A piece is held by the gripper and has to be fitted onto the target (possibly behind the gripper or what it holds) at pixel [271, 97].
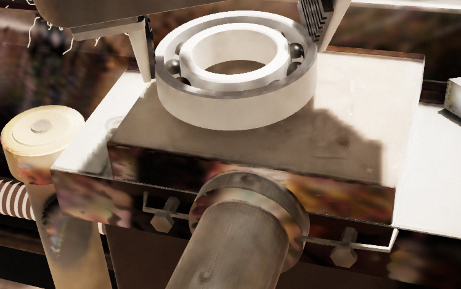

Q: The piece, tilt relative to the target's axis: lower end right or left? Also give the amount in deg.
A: 0 degrees
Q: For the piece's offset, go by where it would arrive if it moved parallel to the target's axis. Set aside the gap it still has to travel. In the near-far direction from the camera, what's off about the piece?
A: It's too far from the camera.
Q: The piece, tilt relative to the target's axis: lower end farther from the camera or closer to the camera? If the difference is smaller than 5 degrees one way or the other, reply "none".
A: none
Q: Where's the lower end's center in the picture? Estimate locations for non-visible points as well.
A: x=236, y=83
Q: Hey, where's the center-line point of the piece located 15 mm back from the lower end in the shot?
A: x=234, y=54
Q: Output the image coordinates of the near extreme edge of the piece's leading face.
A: x=236, y=131
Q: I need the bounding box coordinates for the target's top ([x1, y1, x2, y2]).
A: [103, 32, 426, 188]
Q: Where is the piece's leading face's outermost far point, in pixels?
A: x=235, y=41
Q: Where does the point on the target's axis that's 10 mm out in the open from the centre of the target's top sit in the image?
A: x=270, y=77
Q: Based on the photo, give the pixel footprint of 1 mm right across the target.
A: 2.3
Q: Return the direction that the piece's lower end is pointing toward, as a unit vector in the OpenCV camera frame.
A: [0.12, 0.77, 0.63]
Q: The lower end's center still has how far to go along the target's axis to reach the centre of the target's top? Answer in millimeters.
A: 4.7 mm
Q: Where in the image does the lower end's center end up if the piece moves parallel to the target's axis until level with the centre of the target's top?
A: x=236, y=91
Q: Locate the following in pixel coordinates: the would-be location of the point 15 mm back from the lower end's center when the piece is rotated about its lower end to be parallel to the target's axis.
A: x=234, y=53
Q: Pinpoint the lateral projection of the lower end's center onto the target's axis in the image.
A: x=271, y=88
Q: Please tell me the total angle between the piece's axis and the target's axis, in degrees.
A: 1 degree
